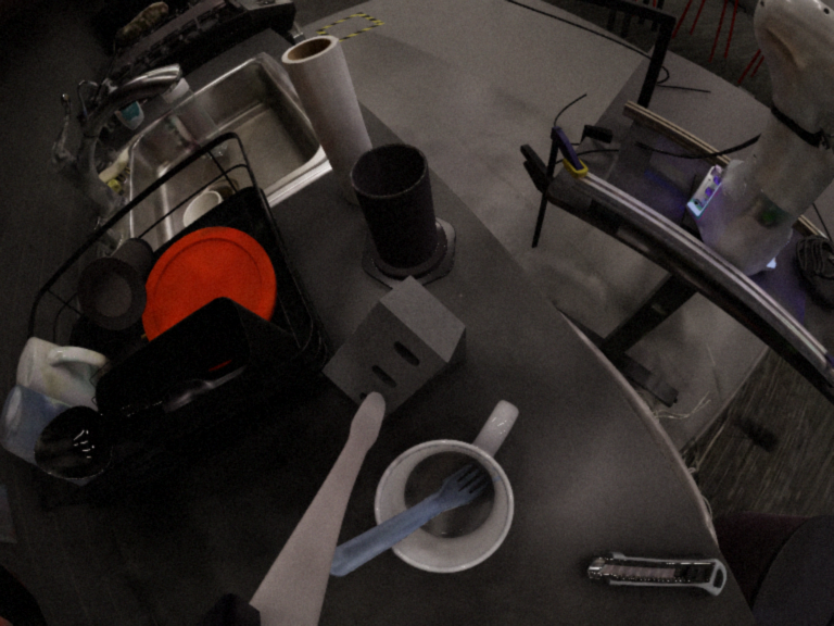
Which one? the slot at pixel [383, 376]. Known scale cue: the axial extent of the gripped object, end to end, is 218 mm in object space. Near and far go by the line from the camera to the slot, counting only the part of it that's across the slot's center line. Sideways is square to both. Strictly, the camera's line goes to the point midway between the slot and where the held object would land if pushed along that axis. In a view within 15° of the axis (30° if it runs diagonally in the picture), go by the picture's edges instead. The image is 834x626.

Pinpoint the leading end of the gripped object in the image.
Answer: (379, 395)

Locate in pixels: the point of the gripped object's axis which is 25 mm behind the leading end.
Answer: (374, 407)

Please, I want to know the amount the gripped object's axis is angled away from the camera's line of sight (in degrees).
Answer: 18

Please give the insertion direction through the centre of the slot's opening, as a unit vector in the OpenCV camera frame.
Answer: [0.30, -0.34, 0.89]

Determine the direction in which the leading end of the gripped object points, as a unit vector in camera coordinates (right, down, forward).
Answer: [0.02, -0.06, 1.00]

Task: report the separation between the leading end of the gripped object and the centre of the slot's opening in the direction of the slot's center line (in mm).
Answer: 8.1

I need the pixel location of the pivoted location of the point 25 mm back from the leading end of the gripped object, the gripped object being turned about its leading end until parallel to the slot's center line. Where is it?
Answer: (363, 417)

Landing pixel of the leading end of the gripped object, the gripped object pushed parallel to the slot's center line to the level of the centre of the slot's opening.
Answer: (384, 388)

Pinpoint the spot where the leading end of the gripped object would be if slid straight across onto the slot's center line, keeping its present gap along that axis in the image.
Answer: (378, 383)

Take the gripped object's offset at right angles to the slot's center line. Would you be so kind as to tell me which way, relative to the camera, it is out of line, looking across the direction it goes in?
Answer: Away from the camera

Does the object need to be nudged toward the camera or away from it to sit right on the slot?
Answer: Toward it

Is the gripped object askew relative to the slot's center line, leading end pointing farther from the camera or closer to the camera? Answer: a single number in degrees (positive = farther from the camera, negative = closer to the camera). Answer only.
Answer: +23

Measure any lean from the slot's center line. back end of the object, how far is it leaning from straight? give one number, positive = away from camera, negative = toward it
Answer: -23°

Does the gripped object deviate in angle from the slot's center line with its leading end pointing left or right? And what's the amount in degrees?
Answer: 4° left

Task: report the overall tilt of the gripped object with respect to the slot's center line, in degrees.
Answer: 24
